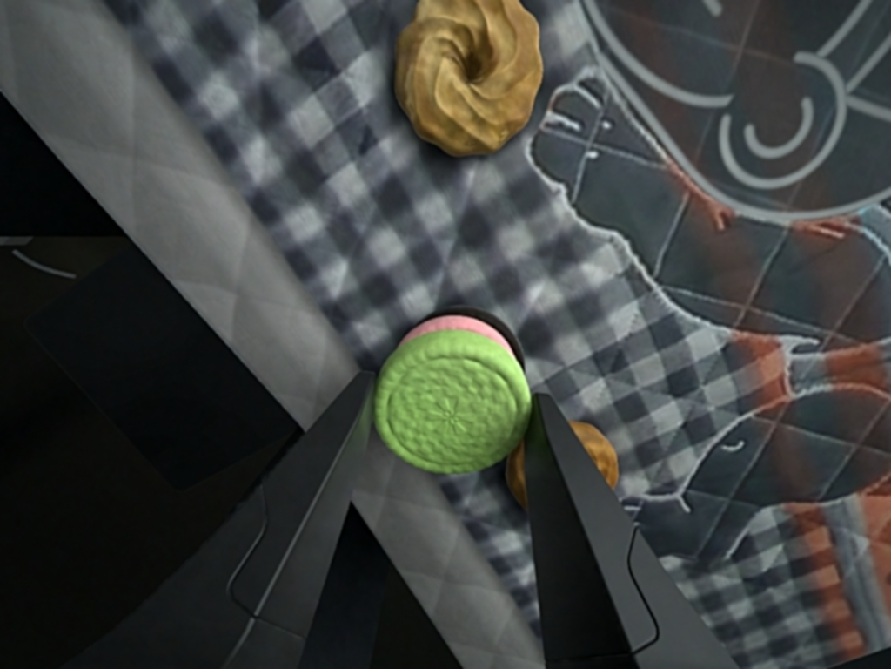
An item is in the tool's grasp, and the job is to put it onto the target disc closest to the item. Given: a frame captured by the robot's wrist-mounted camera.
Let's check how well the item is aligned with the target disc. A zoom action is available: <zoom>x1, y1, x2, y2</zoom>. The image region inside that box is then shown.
<zoom>330, 270, 610, 550</zoom>
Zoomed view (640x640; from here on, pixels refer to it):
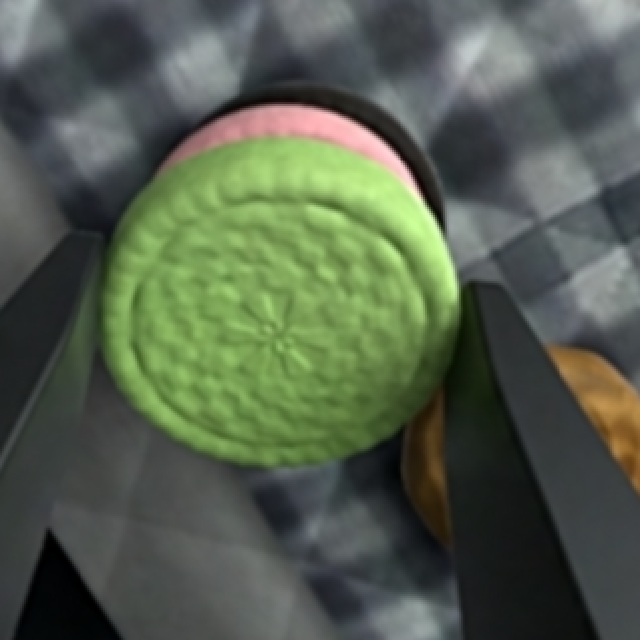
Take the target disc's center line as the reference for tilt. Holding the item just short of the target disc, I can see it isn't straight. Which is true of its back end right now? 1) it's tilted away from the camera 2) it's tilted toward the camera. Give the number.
1
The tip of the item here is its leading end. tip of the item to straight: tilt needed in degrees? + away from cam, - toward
+8.0°
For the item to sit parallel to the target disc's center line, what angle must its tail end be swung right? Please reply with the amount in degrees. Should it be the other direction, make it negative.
0.0
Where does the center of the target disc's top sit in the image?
[282, 272]
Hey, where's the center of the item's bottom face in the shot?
[277, 285]
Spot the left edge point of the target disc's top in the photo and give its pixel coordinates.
[131, 271]
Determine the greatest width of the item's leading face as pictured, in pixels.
335
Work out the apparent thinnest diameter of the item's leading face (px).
284
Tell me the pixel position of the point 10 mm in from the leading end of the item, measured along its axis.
[277, 336]
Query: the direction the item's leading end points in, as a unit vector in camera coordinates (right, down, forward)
[0.02, -0.40, 0.91]
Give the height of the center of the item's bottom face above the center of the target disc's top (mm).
3.4
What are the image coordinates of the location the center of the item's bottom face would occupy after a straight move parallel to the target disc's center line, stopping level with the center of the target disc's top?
[277, 274]
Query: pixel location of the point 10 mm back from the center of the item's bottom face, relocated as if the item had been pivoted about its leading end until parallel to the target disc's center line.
[277, 325]
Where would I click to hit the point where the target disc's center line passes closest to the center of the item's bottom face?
[282, 284]
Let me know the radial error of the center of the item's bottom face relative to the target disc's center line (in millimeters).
0.6
